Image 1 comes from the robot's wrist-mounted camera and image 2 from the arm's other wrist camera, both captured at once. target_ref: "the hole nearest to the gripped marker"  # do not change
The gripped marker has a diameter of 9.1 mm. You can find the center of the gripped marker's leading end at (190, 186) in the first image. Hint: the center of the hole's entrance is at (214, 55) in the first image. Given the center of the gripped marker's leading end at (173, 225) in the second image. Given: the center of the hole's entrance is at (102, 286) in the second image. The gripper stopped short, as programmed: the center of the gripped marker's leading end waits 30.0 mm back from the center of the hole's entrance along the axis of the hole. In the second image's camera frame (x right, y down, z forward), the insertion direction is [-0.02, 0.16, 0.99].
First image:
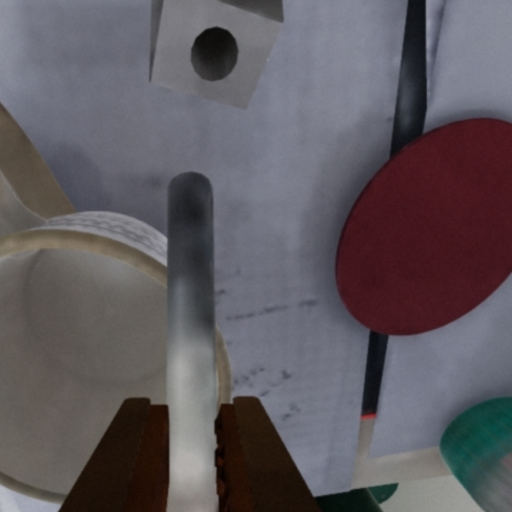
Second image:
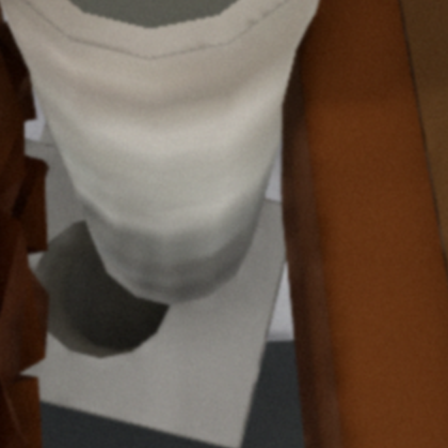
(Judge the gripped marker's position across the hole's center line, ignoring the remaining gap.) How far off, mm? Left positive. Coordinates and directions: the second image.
-5.1 mm

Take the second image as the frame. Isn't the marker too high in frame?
Yes

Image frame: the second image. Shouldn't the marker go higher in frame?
No

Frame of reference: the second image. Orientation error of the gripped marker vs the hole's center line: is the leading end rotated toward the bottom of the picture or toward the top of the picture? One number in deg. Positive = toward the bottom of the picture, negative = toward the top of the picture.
4

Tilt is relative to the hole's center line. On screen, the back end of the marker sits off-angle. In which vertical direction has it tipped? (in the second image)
Up

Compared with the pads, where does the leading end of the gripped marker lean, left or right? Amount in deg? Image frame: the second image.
0°

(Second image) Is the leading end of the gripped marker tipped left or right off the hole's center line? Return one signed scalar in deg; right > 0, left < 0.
0
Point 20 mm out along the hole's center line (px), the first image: (216, 132)
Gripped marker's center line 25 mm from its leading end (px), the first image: (190, 306)
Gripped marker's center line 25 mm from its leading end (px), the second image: (169, 153)
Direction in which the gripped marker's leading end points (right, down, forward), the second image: [-0.02, 0.23, 0.97]
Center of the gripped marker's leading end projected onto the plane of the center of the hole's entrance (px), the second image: (175, 246)
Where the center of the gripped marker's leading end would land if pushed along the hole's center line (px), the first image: (189, 70)
